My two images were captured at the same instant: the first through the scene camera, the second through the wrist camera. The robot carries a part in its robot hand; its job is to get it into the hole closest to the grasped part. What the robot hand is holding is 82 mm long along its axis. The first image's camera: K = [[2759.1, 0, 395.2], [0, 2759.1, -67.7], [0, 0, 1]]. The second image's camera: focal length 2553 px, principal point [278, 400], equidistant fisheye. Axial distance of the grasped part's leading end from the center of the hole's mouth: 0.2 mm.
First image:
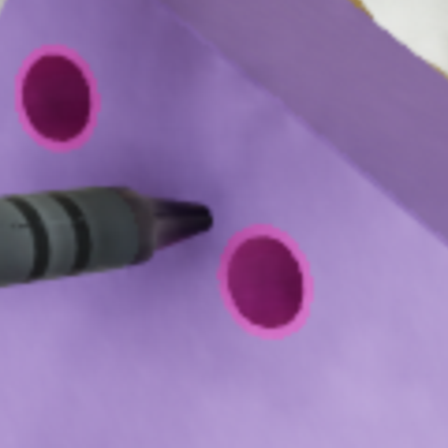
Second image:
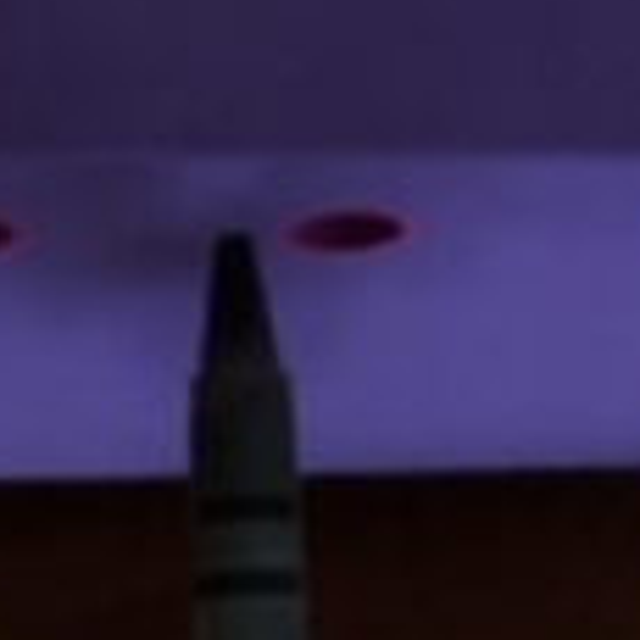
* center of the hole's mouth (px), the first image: [265, 283]
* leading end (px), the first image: [204, 217]
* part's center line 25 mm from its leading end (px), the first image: [32, 241]
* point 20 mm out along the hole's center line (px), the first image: [135, 303]
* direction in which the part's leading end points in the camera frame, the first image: [0.55, 0.00, 0.83]
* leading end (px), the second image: [233, 231]
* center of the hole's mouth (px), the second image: [346, 233]
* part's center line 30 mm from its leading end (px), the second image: [250, 611]
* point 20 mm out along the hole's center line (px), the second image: [364, 478]
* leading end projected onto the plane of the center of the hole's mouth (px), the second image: [233, 228]
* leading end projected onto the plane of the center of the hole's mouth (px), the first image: [205, 217]
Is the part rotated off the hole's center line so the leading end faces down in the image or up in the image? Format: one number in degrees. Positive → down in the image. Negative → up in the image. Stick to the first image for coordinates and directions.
-0.7
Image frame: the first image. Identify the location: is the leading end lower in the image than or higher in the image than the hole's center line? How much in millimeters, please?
higher, 7 mm
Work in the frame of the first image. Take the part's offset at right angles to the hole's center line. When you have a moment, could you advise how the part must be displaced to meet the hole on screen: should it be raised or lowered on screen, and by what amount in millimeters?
Lowered, 7 mm
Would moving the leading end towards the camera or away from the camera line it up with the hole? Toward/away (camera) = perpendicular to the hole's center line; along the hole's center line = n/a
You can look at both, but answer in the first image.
towards
